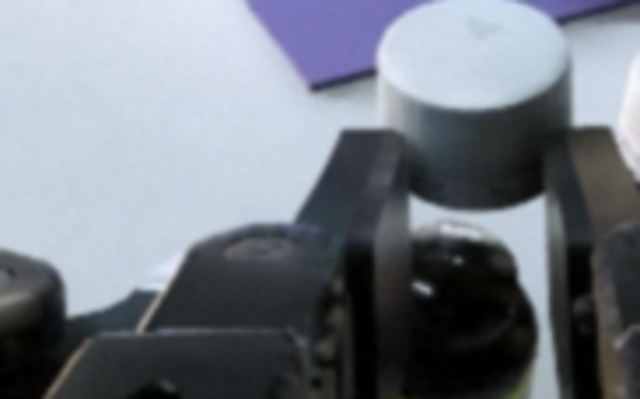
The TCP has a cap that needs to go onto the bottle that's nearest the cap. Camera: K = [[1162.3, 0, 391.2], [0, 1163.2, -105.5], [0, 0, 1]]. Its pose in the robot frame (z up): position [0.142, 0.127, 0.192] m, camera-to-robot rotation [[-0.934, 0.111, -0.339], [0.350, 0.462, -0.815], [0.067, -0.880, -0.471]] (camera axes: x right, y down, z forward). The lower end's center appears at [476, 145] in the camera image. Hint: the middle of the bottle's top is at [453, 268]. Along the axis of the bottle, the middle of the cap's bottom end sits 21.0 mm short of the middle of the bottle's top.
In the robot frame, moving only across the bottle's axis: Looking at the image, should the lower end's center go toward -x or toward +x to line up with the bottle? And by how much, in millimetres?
0.1 mm -x
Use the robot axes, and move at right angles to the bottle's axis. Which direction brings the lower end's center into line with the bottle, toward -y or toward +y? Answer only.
-y
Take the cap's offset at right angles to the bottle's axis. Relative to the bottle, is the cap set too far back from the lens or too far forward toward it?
Too far forward toward the lens, 1.7 mm.
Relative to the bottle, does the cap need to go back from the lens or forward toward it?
Back from the lens, 1.7 mm.
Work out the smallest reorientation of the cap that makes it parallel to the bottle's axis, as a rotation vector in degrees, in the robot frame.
[-2, -7, 0]
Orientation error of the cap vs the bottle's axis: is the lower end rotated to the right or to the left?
right
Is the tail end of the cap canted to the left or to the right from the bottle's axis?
left
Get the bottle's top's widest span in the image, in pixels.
130
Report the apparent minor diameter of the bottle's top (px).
97
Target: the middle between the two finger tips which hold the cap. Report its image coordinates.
[478, 220]
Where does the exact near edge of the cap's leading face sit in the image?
[468, 213]
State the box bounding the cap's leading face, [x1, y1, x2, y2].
[383, 86, 572, 213]
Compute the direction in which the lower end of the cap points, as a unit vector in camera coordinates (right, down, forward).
[0.06, 0.88, 0.48]
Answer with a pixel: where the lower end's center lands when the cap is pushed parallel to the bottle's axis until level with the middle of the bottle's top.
[459, 279]
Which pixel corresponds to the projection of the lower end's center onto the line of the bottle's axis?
[470, 135]
